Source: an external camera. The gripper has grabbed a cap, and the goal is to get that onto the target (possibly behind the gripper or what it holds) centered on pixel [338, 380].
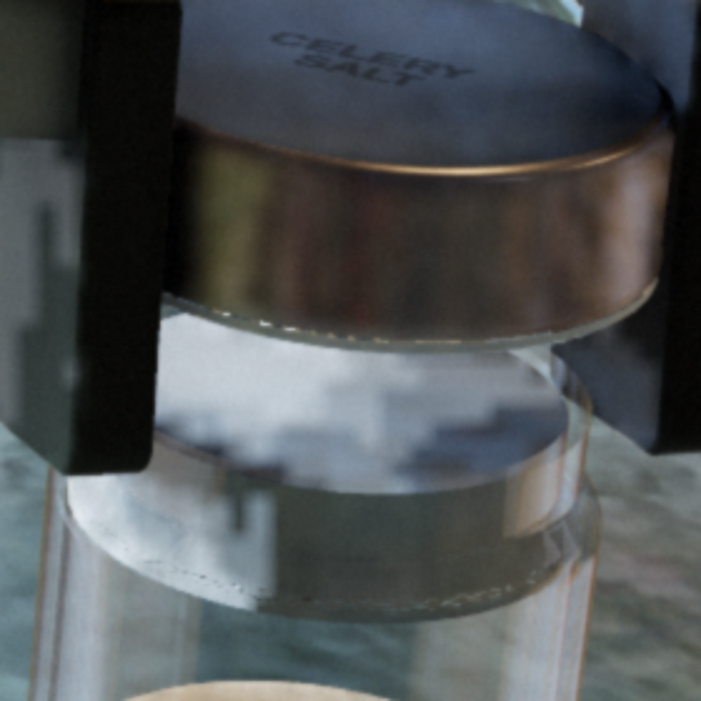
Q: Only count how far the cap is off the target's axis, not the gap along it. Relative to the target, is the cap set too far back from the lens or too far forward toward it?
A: Too far forward toward the lens, 1.9 mm.
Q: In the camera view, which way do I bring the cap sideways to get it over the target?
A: To the left
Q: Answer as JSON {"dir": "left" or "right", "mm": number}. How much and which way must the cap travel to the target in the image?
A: {"dir": "left", "mm": 1.0}
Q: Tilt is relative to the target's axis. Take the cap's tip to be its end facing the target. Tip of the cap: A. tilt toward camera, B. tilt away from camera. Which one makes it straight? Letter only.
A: B
